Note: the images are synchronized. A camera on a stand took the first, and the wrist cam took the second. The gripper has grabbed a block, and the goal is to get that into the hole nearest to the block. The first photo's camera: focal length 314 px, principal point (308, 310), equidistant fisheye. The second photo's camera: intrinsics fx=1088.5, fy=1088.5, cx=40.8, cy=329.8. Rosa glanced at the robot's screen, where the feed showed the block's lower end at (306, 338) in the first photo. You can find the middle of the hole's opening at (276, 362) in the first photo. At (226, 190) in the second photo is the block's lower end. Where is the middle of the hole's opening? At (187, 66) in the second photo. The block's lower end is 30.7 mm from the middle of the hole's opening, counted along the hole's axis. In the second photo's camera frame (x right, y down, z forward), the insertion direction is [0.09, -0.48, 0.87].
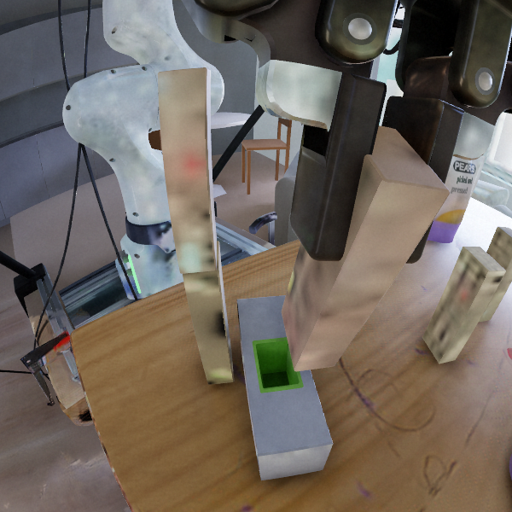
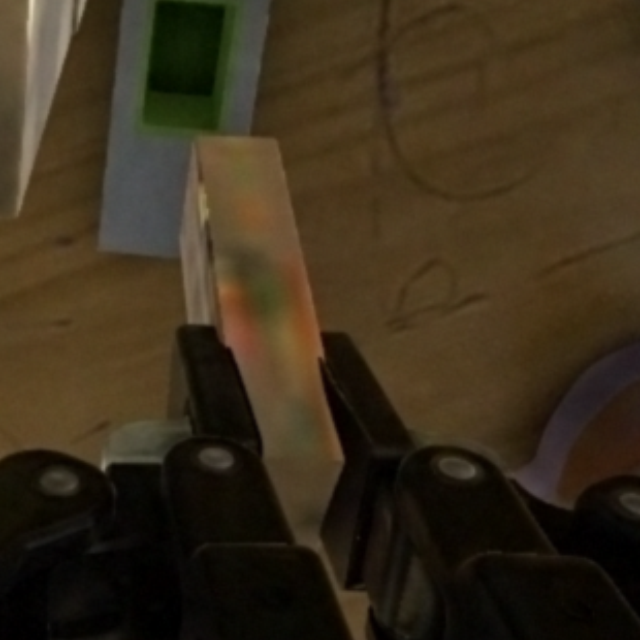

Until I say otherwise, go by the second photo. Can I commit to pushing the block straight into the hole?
No. Tilt the block's back end 16.1° towards the camera, pivoting on its leading end. Move the block 4.3 mm left and 16.1 mm towards the camera. Then push it straight in.
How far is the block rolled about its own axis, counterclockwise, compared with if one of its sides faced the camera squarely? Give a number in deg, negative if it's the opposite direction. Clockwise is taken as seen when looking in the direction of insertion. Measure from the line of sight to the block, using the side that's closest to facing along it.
-13.8
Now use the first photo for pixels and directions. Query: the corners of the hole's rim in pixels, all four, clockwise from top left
(255, 343), (288, 340), (299, 383), (262, 388)
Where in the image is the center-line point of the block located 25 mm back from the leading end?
(324, 299)
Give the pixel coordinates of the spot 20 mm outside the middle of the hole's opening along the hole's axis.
(277, 332)
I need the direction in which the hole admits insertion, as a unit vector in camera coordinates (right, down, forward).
[-0.09, 0.74, 0.66]
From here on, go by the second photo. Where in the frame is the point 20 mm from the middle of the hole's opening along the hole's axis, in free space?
(190, 94)
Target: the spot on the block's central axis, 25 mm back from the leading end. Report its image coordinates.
(238, 278)
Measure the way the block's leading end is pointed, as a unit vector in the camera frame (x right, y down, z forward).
[0.04, -0.70, 0.71]
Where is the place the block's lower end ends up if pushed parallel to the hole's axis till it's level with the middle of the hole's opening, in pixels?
(217, 137)
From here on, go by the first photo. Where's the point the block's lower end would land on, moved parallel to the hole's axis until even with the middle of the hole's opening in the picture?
(300, 386)
